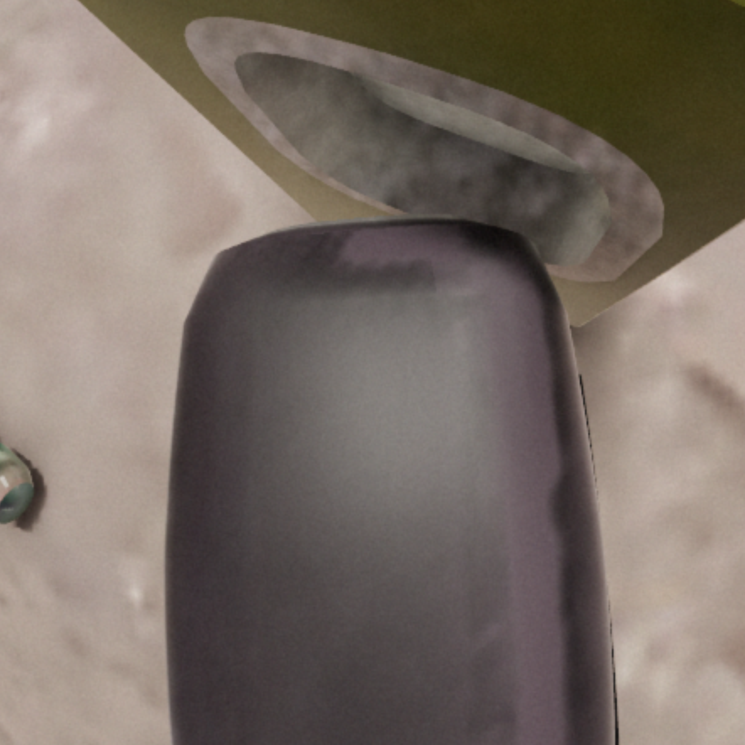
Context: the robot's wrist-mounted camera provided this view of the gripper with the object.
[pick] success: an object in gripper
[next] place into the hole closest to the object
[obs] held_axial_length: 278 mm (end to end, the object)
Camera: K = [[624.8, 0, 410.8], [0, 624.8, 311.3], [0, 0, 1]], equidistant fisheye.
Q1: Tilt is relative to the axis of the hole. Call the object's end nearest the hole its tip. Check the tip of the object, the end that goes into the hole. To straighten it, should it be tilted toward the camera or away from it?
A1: Toward the camera
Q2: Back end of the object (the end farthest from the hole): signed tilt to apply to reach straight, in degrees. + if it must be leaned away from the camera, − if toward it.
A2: 12.4°
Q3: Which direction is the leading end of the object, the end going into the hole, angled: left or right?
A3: left
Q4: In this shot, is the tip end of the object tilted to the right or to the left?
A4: It's tilted to the left.
